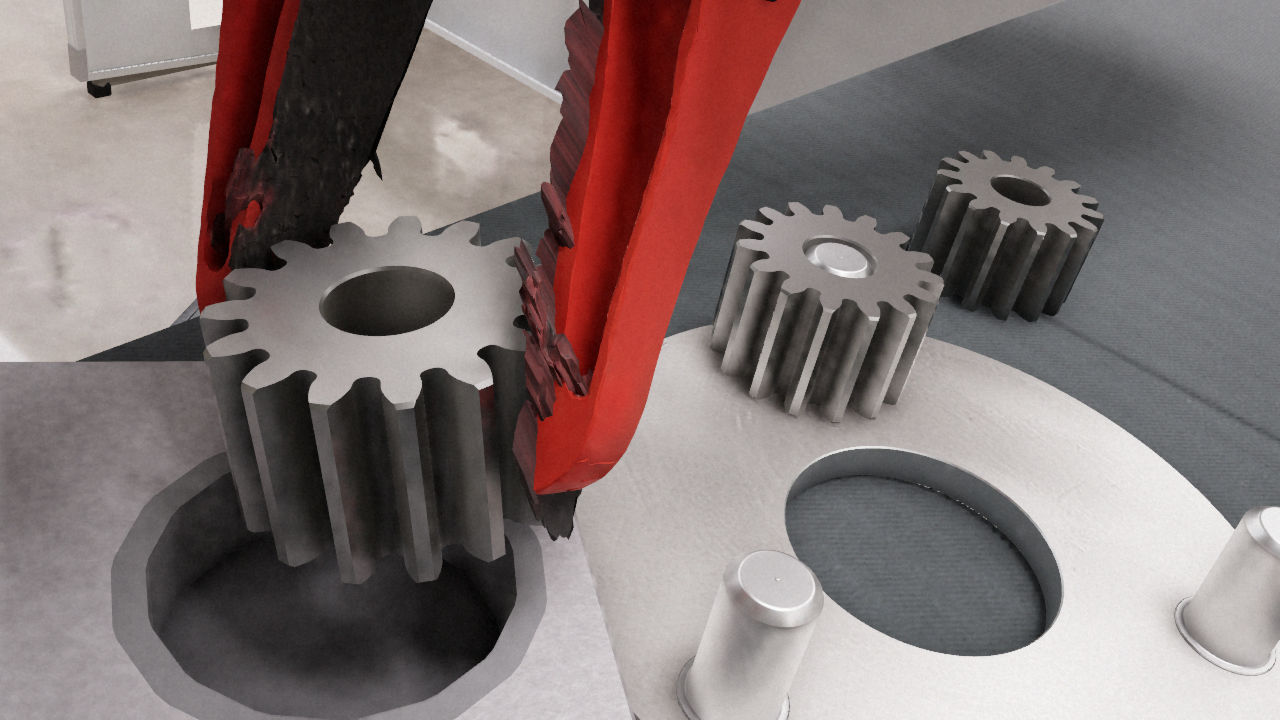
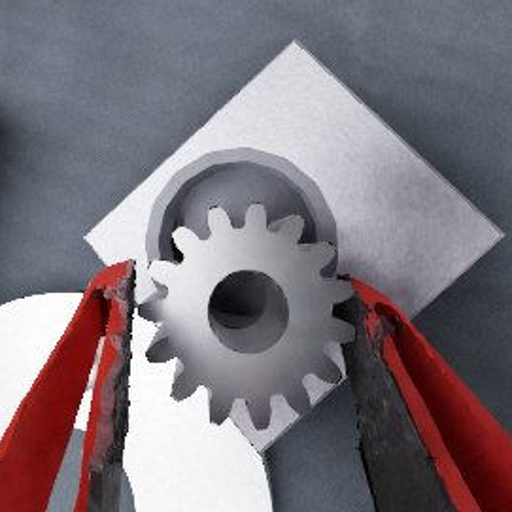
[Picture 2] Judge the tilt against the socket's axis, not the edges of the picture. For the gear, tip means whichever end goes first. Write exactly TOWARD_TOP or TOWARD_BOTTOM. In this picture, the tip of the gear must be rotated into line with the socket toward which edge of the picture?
TOWARD_TOP
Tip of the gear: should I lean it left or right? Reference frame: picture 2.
Right.
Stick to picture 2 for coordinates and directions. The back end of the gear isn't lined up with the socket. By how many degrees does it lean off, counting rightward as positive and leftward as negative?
+10°
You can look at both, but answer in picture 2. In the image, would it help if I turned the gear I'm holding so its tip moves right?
Yes
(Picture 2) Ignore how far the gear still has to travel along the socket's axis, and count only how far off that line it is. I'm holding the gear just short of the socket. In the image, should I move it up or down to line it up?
up
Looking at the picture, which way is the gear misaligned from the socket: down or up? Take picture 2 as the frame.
Down
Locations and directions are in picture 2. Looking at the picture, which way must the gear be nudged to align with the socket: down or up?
Up
